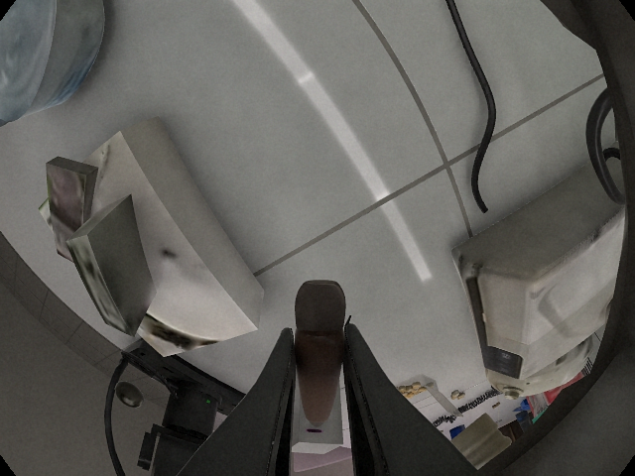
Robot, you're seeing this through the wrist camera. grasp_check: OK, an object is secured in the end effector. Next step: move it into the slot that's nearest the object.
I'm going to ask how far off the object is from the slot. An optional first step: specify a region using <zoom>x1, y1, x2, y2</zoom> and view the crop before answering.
<zoom>270, 370, 370, 470</zoom>
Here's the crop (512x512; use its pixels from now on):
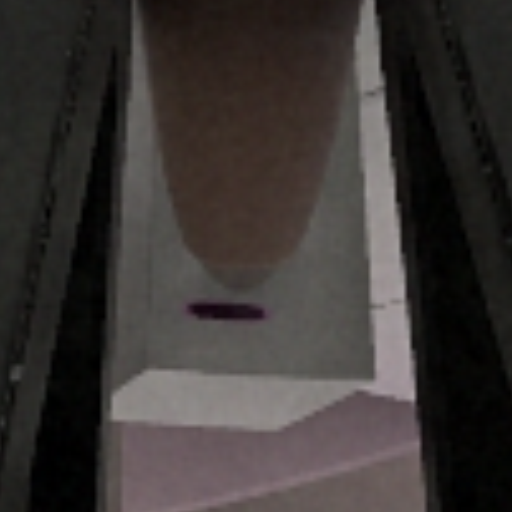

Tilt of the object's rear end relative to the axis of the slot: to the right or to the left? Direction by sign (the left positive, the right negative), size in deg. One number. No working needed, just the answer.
+17

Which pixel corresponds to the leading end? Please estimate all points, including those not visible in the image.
[240, 290]

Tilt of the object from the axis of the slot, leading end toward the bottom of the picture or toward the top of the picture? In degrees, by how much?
Up, 5°

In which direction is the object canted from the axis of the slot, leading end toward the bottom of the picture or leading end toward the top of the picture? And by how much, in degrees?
Up, 5°

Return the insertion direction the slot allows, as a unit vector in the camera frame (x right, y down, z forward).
[-0.30, 0.80, 0.52]

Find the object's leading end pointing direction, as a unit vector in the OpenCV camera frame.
[-0.01, 0.78, 0.62]

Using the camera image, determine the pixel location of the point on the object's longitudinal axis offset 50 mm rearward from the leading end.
[243, 226]

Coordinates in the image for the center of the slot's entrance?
[226, 311]

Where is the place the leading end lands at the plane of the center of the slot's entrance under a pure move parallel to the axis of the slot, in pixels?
[231, 297]

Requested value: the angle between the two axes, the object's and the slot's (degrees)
18°
